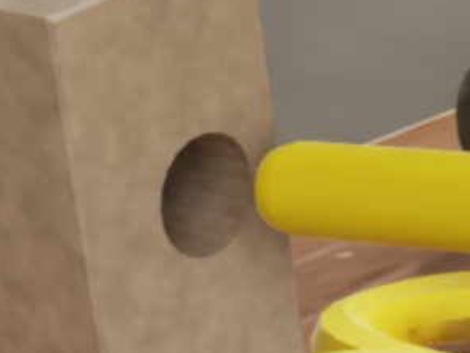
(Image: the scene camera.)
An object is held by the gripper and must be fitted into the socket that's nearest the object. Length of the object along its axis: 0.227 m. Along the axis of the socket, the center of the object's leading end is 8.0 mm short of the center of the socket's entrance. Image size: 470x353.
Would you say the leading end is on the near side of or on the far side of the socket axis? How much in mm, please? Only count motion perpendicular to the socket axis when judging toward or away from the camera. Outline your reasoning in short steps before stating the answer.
Leading end at (274, 186), socket at (206, 195)
Gap along the axis ≈ 8.0 mm
Pushed straight in, it lands at (204, 172)
Its miss has a component of 7.2 px to the near side
Scale that way ≈ 7.91 px/mm
Offset = 7.2 / 7.91 = 0.9 mm
Answer: near side, 0.9 mm

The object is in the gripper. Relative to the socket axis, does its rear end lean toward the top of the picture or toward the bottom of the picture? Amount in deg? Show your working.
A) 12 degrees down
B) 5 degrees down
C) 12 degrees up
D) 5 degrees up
Leading end at (274, 186)
10 mm back along its center line: (365, 194)
If it were straight, that would be at (365, 206)
The difference has a component of 11.4 px toward the top of the picture
At about 12.33 px/mm, that's 11.4 / 12.33 = 0.9 mm
Its rear end leans asin(0.9 / 10) = 5° that way, so its leading end points toward the bottom of the picture
Answer: D

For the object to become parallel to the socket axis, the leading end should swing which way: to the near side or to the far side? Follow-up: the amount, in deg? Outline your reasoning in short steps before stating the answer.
If it were straight, the object would be seen about 49° from end-on
It's seen about 48° from end-on
Its rear end leans 49 - 48 = 1° to the near side, so its leading end points to the far side
Answer: near side, 1 degree

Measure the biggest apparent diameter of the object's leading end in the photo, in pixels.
86 px

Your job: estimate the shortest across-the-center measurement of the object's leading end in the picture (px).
57 px

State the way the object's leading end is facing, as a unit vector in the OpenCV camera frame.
[-0.76, -0.10, 0.65]
